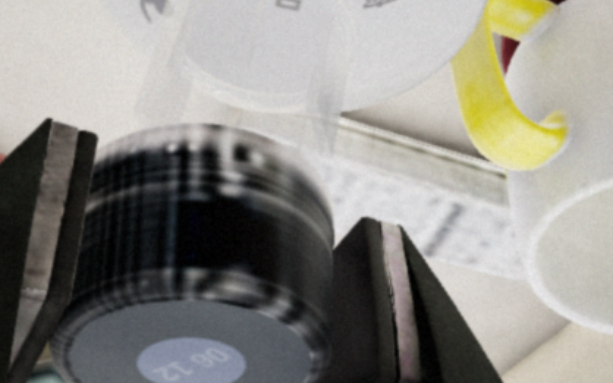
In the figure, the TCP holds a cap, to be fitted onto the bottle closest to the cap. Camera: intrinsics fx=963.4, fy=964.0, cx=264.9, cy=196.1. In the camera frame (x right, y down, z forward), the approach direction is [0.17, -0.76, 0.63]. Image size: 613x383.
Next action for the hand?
Swing the cap's tail end 10° left, pivoting on its leading end. Shift the cap 1.5 mm right and 1.6 mm to the far side. Then push it straight on.

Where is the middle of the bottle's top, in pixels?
(231, 135)

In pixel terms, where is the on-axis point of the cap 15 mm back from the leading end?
(192, 321)

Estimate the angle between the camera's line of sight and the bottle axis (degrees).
48

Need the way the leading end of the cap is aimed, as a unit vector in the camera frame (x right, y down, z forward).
[-0.01, -0.78, 0.62]

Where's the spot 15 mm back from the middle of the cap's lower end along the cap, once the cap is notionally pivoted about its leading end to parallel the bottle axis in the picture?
(167, 318)

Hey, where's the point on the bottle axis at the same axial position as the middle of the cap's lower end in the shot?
(207, 222)

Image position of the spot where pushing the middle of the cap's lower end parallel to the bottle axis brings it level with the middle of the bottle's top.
(222, 124)
